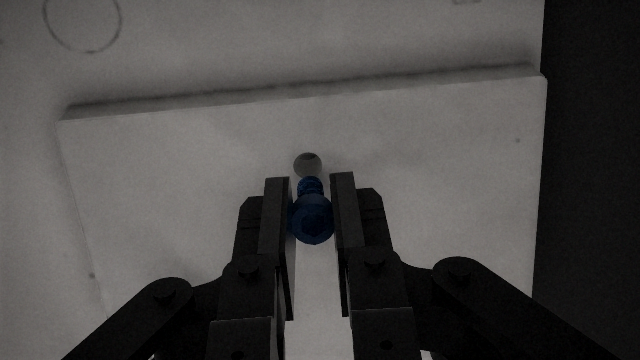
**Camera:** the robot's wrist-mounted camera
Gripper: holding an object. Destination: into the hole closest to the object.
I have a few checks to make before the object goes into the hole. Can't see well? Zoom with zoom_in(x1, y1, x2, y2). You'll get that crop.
zoom_in(220, 130, 360, 270)
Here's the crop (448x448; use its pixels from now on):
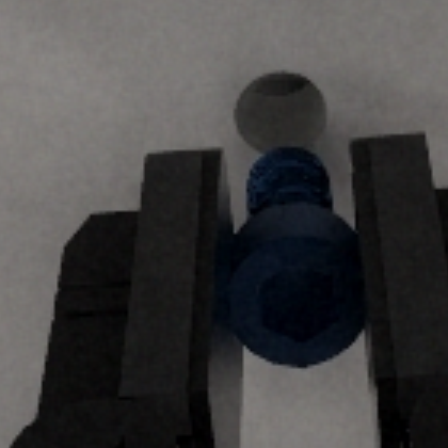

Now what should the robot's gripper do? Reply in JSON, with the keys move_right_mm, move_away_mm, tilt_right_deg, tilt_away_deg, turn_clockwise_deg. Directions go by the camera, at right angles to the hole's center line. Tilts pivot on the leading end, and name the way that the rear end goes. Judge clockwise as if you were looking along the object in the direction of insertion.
{"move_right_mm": -0.1, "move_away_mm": -5.8, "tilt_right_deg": 0, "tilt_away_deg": 5, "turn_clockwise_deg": 0}

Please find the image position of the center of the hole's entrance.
(281, 115)

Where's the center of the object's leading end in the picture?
(288, 183)

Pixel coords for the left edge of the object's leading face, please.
(246, 186)

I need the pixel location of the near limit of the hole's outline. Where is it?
(277, 73)

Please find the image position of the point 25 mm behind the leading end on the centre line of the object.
(297, 288)

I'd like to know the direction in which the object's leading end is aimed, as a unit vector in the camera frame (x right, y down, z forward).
[-0.05, -0.36, 0.93]

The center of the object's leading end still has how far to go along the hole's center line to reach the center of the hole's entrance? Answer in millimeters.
3.4 mm

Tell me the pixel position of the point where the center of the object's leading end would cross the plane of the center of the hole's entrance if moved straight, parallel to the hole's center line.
(286, 167)
